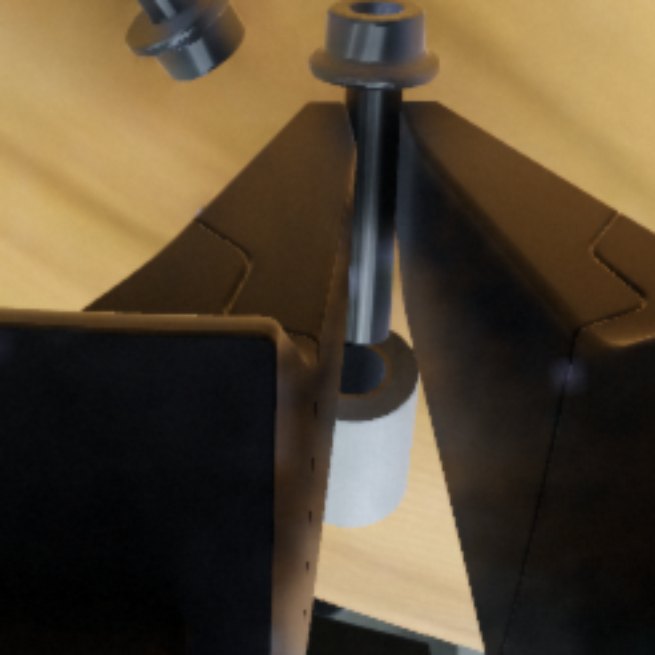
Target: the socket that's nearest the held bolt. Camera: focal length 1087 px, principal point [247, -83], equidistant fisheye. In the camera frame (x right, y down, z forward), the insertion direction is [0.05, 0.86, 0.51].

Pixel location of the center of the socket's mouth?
[354, 369]
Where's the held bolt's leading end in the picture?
[363, 333]
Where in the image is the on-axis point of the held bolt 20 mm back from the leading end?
[371, 164]
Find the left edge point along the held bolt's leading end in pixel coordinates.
[336, 332]
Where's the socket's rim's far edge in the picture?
[355, 345]
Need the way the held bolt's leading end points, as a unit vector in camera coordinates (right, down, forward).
[0.00, 0.99, 0.17]
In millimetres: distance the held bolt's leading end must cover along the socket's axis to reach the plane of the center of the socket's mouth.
5 mm
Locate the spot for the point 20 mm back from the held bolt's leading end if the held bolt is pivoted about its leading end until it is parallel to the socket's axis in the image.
[367, 206]
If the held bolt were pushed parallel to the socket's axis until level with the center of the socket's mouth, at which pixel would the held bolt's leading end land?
[362, 359]
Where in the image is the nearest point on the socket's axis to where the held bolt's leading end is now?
[355, 344]
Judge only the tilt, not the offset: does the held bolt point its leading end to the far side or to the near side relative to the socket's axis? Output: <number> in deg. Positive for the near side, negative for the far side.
21
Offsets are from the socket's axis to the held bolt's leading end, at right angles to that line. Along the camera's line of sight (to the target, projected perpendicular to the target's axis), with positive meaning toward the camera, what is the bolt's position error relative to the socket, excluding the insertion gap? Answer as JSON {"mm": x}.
{"mm": -1}
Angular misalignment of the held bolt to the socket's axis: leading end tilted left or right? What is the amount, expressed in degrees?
1° left
